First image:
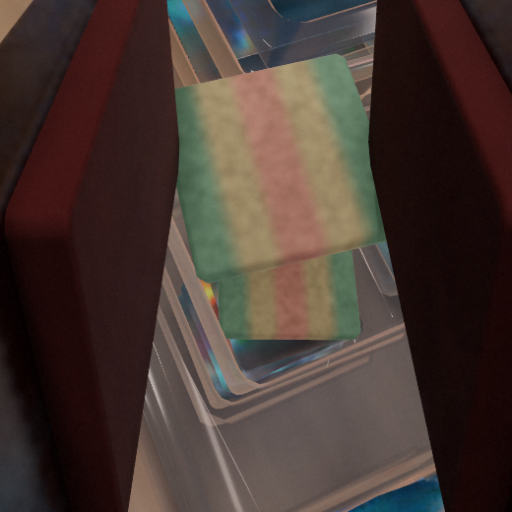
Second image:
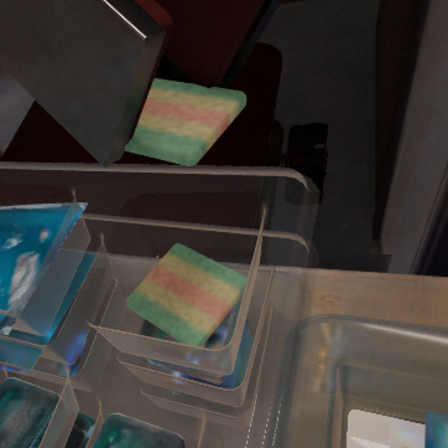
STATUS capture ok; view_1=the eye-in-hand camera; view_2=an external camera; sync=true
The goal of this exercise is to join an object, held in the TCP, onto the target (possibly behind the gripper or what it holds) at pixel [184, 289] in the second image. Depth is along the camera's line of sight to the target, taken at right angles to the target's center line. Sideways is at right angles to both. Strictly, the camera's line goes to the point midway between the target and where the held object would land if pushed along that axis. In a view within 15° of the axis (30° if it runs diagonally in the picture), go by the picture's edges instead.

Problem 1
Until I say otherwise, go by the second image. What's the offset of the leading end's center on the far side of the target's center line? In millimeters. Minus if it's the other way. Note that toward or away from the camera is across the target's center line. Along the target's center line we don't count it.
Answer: 9
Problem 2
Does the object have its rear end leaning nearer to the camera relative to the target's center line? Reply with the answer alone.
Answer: no
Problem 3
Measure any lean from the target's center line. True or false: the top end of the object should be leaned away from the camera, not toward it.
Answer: False
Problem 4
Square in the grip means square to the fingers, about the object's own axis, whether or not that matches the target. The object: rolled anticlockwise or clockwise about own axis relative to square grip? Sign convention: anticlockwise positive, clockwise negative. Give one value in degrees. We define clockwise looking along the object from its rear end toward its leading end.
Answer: 13
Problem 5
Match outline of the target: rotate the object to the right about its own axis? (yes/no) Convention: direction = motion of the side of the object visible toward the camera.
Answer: no
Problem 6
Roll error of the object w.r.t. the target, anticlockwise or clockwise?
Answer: anticlockwise
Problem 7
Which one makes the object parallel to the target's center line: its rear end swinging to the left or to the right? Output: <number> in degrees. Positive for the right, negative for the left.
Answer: -10
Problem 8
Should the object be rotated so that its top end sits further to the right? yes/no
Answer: no
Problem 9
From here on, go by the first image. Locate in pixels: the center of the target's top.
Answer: (288, 264)
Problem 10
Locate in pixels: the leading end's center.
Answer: (275, 168)
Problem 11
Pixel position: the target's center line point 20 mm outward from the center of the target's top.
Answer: (323, 210)
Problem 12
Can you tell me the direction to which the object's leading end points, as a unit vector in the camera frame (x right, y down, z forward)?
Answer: [0.04, 0.48, 0.88]
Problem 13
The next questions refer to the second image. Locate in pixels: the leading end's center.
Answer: (165, 124)
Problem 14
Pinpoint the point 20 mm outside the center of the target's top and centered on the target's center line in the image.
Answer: (166, 236)
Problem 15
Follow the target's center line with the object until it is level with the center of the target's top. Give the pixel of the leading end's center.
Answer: (199, 252)
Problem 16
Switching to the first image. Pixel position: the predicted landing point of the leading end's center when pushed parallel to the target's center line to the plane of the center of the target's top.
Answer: (219, 285)
